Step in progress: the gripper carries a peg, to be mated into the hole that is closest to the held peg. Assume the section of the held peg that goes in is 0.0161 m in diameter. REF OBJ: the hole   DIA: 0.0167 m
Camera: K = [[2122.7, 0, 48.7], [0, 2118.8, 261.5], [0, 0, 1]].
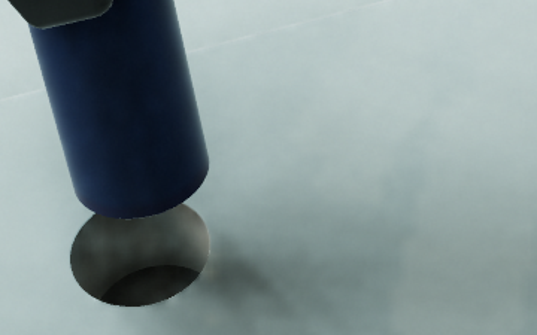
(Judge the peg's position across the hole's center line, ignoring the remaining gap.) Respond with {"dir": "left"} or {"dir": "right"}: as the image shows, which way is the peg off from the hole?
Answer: {"dir": "right"}
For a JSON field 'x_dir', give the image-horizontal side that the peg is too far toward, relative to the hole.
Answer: right
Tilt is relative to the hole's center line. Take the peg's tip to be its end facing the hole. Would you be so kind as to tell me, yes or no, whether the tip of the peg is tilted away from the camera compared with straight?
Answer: No
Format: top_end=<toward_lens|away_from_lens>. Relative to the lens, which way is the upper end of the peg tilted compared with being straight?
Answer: top_end=away_from_lens
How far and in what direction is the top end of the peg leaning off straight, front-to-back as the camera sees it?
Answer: 9° away from the camera
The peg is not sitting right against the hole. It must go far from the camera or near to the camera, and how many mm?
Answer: Near to the camera, by 1 mm.
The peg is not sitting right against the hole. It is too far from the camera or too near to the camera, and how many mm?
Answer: Too far from the camera, by 1 mm.
